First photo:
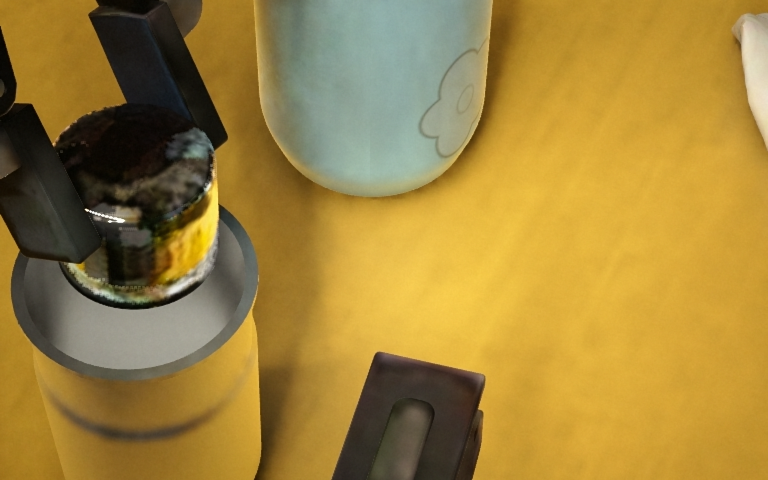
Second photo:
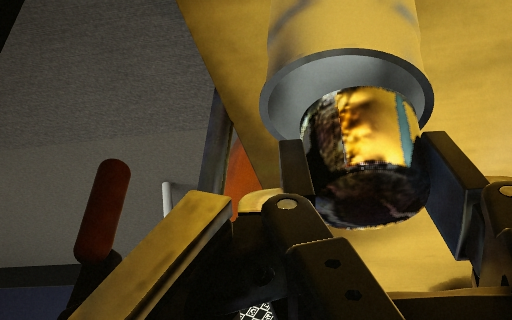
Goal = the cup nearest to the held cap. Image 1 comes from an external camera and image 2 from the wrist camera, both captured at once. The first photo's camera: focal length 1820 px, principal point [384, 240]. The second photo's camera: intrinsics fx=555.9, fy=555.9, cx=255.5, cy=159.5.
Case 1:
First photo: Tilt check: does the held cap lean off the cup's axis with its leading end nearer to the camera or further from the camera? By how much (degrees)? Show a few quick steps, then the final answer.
Leading end at [138, 248]
30 mm back along its center line: [128, 159]
If it were straight, that would be at [126, 165]
The difference has a component of 5.6 px further from the camera
At about 3.47 px/mm, that's 5.6 / 3.47 = 1.6 mm
Its back end leans asin(1.6 / 30) = 3° that way, so its leading end points nearer to the camera
=> 3° nearer
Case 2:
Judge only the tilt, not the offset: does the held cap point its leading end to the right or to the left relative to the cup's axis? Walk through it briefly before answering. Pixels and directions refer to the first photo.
Leading end at [138, 248]
30 mm back along its center line: [128, 159]
If it were straight, that would be at [126, 165]
The difference has a component of 3.7 px to the right
At about 4.59 px/mm, that's 3.7 / 4.59 = 0.8 mm
Its back end leans asin(0.8 / 30) = 2° that way, so its leading end points to the left
=> left
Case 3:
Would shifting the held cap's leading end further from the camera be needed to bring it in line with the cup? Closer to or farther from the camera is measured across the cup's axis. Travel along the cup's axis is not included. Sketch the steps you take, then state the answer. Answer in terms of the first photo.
The first photo: leading end at [138, 248], cup at [135, 279]
The second photo: leading end at [356, 123], cup at [344, 108]
Let g be the gap along the axis, d the offset away from the first photo's camera, and s the offset to the right in the first photo
s ≈ 2.0 mm
In the first photo it looks 7.0 mm out along the axis: 0.6 g + 0.8 d = 7.0
In the second photo it looks 5.0 mm out along the axis: 0.77 g - 0.43 d + 0.47 s = 5.0
Solving: g = 7.2 mm, d = 3.4 mm
=> no
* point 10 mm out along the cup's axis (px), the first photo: [131, 253]
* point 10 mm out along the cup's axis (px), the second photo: [345, 132]
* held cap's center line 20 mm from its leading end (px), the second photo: [363, 173]
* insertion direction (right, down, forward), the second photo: [0.06, -0.83, 0.56]
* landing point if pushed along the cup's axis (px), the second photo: [355, 106]
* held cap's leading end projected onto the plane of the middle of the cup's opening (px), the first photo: [141, 266]
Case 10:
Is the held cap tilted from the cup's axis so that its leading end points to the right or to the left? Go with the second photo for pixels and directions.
left
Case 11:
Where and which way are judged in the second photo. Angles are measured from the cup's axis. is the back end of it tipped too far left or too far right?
right
